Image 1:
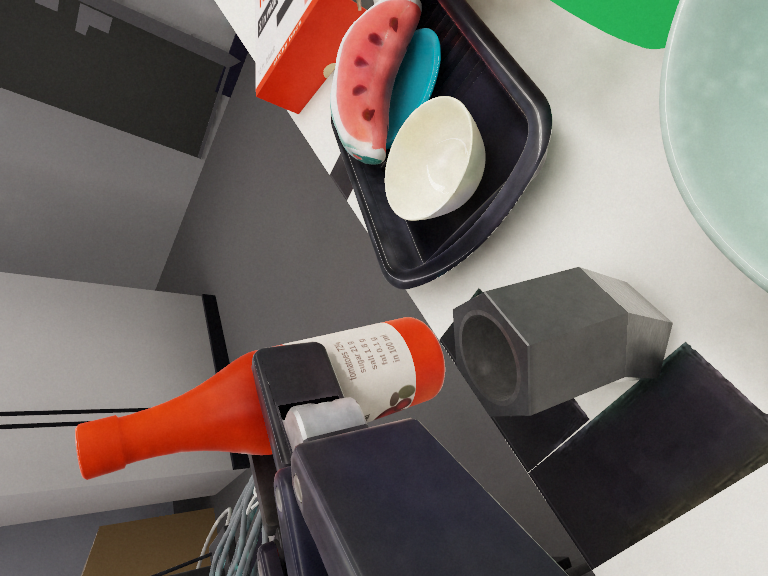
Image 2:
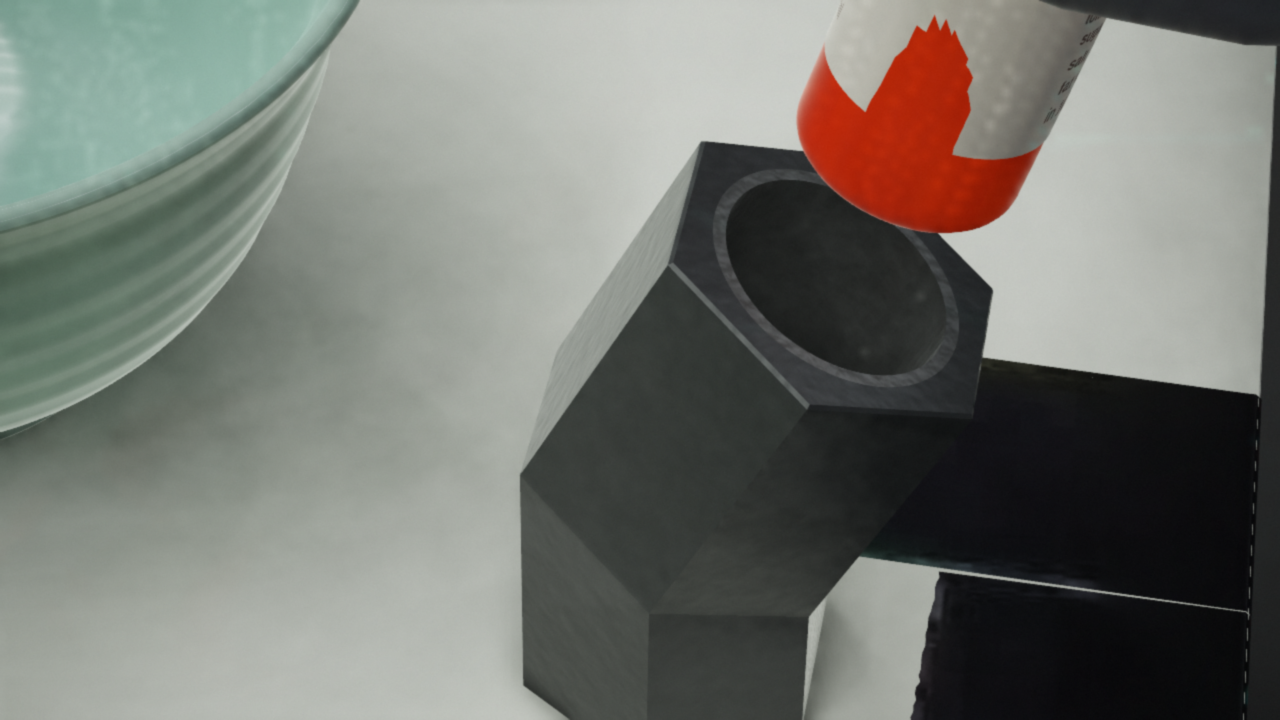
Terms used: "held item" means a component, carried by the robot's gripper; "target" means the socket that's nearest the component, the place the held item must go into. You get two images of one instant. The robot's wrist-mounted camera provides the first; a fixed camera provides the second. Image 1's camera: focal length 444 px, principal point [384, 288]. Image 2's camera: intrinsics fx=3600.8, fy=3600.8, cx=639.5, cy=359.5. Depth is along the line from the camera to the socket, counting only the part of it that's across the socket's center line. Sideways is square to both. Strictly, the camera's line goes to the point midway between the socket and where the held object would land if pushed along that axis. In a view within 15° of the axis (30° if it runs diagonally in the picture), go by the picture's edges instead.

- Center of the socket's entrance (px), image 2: [837, 275]
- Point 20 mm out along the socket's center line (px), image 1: [444, 371]
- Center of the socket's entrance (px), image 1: [487, 357]
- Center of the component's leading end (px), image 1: [422, 356]
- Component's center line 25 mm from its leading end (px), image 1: [365, 372]
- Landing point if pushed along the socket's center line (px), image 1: [480, 338]
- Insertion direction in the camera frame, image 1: [0.91, -0.21, 0.37]
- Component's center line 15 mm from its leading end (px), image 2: [938, 80]
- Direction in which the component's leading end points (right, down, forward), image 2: [-0.30, 0.73, 0.61]
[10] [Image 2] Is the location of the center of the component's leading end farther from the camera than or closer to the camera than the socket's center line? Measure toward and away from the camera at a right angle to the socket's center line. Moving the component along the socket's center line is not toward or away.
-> Closer
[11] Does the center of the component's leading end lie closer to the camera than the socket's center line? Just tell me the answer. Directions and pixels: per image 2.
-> Yes
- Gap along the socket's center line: 27.2 mm
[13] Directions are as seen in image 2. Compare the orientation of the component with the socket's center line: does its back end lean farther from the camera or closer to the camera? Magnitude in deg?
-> 2° farther
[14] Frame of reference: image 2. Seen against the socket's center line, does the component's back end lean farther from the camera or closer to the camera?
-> Farther
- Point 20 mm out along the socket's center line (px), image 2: [906, 184]
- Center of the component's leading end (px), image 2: [899, 166]
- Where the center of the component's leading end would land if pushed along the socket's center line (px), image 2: [804, 293]
